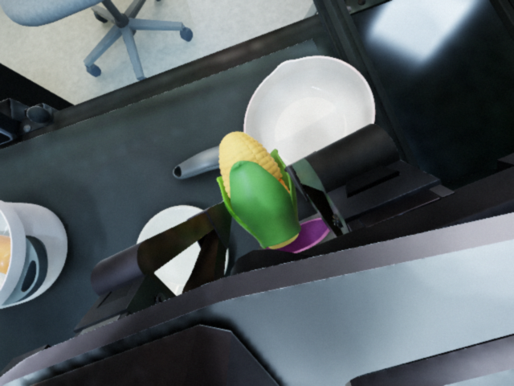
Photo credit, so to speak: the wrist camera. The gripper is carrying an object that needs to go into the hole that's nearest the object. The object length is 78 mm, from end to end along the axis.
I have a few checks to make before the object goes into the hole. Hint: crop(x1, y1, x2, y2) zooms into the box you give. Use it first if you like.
crop(200, 70, 440, 310)
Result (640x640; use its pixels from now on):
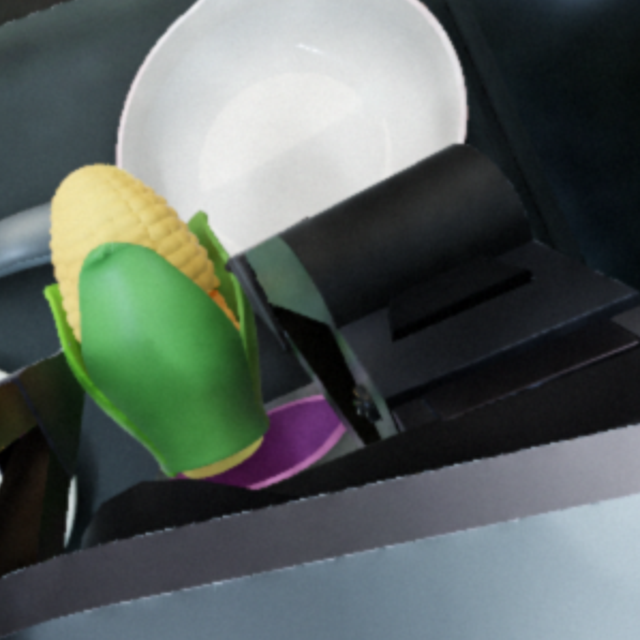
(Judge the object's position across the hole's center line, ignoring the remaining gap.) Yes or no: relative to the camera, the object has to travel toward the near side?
No
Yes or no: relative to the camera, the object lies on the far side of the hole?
No
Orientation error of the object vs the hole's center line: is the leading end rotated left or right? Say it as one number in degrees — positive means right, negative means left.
0
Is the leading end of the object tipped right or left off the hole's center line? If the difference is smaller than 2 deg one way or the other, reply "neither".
neither
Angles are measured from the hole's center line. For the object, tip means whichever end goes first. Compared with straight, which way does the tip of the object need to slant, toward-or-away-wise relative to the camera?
Toward the camera
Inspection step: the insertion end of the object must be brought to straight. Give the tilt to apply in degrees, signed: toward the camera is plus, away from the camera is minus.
3°
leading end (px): (223, 454)
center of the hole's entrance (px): (260, 443)
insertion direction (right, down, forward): [0.45, 0.89, 0.07]
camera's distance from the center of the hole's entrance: 15.3 cm
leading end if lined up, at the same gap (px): (255, 433)
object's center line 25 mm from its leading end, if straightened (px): (178, 365)
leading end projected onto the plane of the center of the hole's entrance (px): (228, 464)
